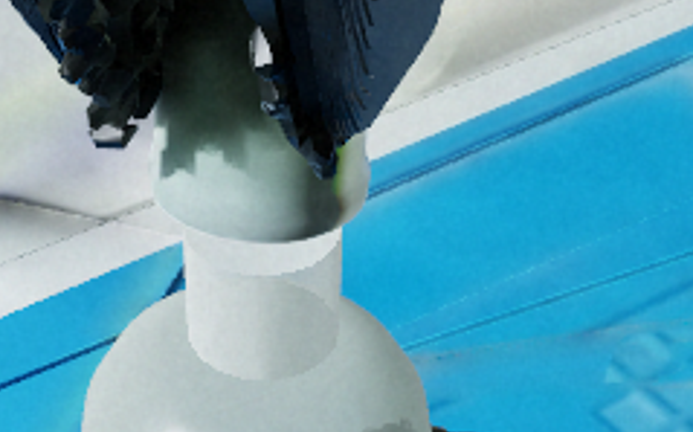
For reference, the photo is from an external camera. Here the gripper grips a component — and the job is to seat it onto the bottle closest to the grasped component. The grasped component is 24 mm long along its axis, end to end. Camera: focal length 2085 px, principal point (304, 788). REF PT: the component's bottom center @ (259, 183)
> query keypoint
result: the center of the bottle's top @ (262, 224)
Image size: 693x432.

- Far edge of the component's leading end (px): (257, 125)
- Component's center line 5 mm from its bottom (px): (261, 114)
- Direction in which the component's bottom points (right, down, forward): [-0.04, 0.68, 0.73]
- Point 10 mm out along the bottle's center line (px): (261, 96)
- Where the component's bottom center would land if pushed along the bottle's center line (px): (259, 223)
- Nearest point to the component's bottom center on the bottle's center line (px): (262, 184)
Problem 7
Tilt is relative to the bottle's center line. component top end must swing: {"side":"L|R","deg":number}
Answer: {"side":"L","deg":2}
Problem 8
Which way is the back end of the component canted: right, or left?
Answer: It's canted right.
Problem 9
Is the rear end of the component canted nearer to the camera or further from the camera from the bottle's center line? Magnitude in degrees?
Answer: 6° further
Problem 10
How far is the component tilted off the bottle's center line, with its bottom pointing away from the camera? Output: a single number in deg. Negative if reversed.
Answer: -6
